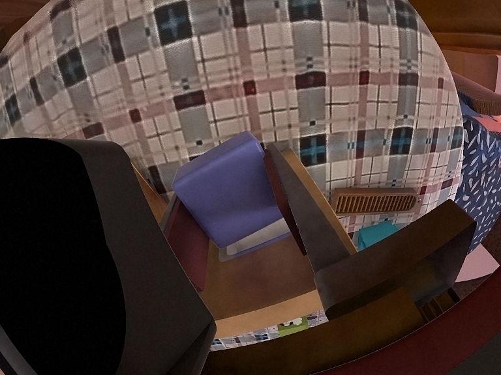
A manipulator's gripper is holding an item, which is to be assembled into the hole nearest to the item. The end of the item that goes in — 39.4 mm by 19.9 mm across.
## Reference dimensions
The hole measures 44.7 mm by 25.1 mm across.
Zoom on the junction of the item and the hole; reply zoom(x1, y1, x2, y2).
zoom(140, 100, 340, 300)
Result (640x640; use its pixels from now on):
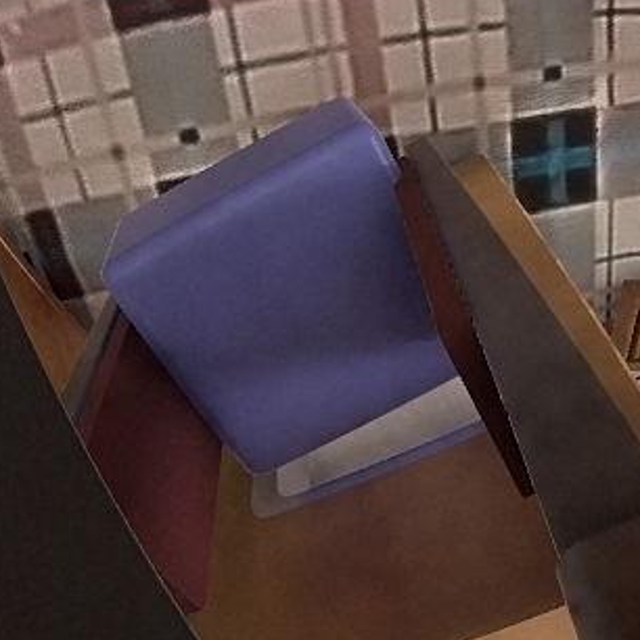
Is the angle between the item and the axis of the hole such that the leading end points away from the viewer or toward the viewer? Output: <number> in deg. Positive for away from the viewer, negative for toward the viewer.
-1.9
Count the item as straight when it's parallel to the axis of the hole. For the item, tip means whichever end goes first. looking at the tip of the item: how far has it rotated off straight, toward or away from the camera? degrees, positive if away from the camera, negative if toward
-1.9°
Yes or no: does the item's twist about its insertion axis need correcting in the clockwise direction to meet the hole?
Yes
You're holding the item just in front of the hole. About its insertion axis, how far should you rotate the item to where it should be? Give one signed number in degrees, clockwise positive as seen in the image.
+7.4°
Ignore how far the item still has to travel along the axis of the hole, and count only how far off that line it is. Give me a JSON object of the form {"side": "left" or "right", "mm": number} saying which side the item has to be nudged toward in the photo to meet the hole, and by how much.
{"side": "right", "mm": 5.2}
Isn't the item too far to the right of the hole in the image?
No
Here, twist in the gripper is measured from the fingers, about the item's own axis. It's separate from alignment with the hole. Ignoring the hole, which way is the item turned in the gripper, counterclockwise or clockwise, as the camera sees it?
It's turned counterclockwise in the gripper.
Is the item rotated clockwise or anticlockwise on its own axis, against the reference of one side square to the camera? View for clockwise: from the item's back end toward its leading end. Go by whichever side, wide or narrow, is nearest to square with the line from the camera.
clockwise
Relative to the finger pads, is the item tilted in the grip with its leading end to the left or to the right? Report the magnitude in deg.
left, 0.4°
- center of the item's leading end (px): (359, 390)
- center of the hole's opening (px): (401, 393)
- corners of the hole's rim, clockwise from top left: (277, 397), (510, 294), (556, 386), (277, 501)
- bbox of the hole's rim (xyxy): [277, 294, 556, 501]
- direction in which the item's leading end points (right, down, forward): [0.44, 0.78, 0.45]
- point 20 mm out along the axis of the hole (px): (344, 299)
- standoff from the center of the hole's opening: 4.5 mm
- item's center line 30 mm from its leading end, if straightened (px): (262, 237)
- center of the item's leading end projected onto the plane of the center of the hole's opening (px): (372, 409)
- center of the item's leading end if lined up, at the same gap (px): (389, 374)
